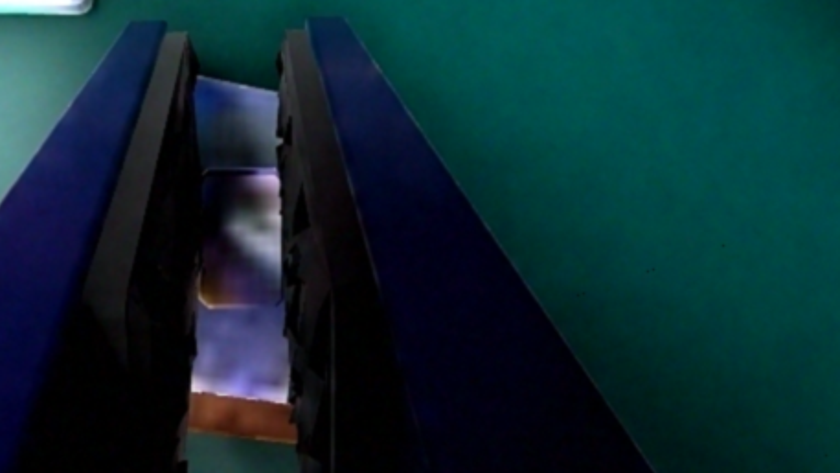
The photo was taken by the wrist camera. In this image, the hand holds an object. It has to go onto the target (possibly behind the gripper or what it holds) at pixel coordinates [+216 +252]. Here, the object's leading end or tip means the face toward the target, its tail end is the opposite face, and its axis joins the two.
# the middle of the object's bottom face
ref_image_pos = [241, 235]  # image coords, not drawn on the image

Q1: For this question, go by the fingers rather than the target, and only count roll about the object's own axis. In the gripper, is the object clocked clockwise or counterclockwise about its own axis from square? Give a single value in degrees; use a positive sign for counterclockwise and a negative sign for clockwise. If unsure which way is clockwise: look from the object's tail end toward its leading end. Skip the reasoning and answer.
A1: -1
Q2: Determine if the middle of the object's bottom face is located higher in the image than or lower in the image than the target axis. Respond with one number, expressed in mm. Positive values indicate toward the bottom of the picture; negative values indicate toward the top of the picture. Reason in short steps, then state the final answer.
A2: Leading end at [241, 235], target at [216, 252]
Gap along the axis ≈ 7.7 mm
Pushed straight on, it lands at [238, 232]
Its miss has a component of 20.5 px toward the top of the picture
Scale that way ≈ 9.33 px/mm
Offset = 20.5 / 9.33 = 2.2 mm
So: -2.2
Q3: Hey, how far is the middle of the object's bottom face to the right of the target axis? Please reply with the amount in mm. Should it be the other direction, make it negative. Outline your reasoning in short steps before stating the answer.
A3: Leading end at [241, 235], target at [216, 252]
Gap along the axis ≈ 7.7 mm
Pushed straight on, it lands at [238, 232]
Its miss has a component of 21.4 px right
Scale that way ≈ 9.23 px/mm
Offset = 21.4 / 9.23 = 2.3 mm
So: 2.3
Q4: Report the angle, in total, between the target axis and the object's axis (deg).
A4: 8 degrees
